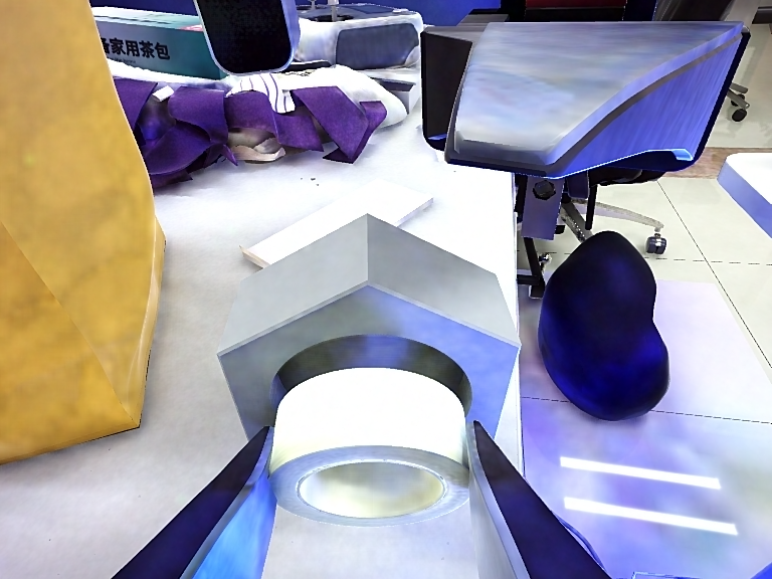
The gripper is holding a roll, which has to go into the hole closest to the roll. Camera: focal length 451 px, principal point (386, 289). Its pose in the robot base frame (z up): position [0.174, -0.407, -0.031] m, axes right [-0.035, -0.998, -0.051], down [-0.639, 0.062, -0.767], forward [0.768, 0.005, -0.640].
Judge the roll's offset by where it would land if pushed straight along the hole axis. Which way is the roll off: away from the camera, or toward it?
away

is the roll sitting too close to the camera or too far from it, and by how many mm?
too far from the camera, 0.7 mm

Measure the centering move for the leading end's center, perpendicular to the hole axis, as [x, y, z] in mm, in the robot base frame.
[0.0, -0.3, 0.7]

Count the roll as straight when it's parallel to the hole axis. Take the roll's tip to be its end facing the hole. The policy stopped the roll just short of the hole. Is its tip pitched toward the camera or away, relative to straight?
Its tip is pitched toward the camera.

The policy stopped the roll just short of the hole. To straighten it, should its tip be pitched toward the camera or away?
Its tip should be pitched away from the camera.

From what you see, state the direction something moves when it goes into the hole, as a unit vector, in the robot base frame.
[1.00, 0.00, 0.00]

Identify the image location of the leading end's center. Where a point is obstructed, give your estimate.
(371, 420)

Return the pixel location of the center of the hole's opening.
(372, 404)

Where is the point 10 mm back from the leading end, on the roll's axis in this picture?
(372, 459)

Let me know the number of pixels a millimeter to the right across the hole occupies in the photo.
3.9

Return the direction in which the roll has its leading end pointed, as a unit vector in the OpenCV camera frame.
[-0.03, -0.70, 0.71]

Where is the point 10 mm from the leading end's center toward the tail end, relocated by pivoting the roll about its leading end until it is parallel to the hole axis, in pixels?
(372, 457)

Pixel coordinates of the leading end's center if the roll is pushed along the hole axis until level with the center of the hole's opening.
(371, 406)

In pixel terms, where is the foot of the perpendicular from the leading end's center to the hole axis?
(372, 418)
